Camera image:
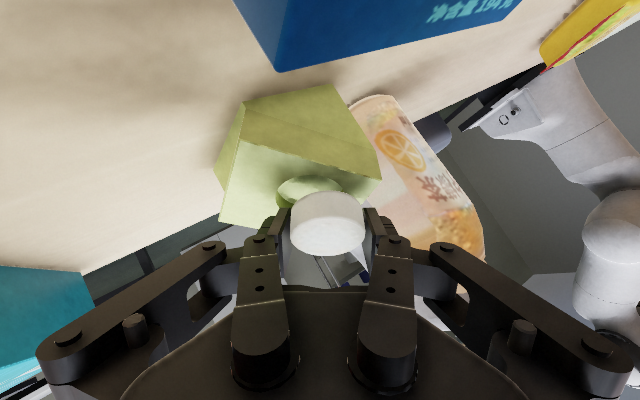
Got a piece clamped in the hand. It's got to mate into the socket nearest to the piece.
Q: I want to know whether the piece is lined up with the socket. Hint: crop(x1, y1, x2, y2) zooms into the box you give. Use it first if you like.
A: crop(270, 110, 470, 310)
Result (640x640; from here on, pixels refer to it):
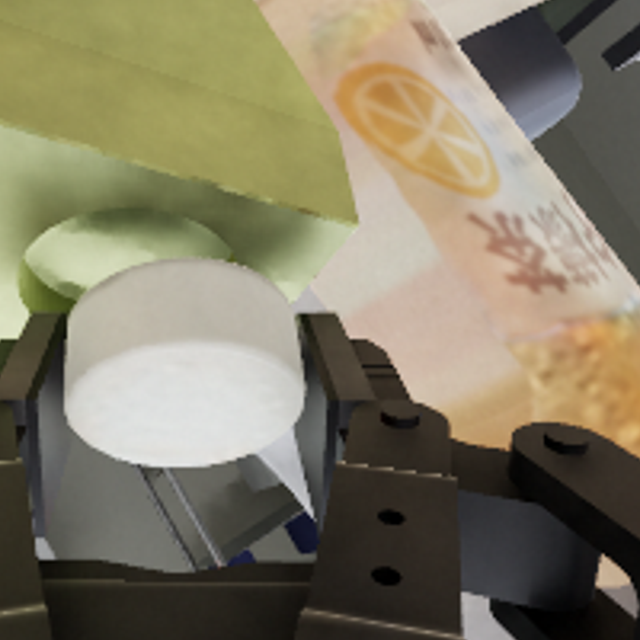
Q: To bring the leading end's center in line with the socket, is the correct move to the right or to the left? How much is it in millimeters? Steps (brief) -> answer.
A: Leading end at [180, 328], socket at [128, 285]
Gap along the axis ≈ 11.6 mm
Pushed straight in, it lands at [177, 276]
Its miss has a component of 49.3 px to the right
Scale that way ≈ 5.54 px/mm
Offset = 49.3 / 5.54 = 8.9 mm
So: left, 8.9 mm
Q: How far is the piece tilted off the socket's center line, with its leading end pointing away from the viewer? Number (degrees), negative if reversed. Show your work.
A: Leading end at [180, 328]
10 mm back along its center line: [183, 377]
If it were straight, that would be at [183, 377]
The difference has a component of 0.3 px away from the viewer
At about 3.36 px/mm, that's 0.3 / 3.36 = 0.1 mm
Its rear end leans asin(0.1 / 10) = 1° that way, so its leading end points toward the viewer
So: -1
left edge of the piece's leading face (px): [66, 332]
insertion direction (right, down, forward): [-0.03, -0.78, 0.63]
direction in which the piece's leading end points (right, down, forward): [-0.03, -0.78, 0.62]
